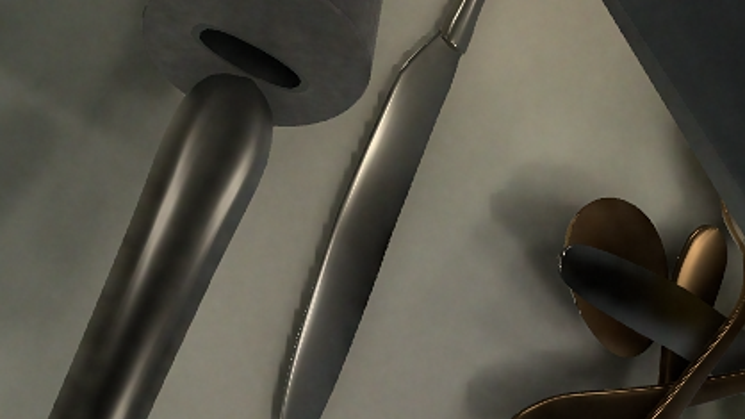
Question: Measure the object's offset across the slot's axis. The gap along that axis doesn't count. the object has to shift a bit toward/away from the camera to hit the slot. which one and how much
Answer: toward, 3 mm

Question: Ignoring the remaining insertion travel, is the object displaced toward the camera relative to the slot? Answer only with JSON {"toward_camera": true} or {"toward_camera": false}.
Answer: {"toward_camera": false}

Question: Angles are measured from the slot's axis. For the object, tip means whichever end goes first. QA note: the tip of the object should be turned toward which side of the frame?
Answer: Left
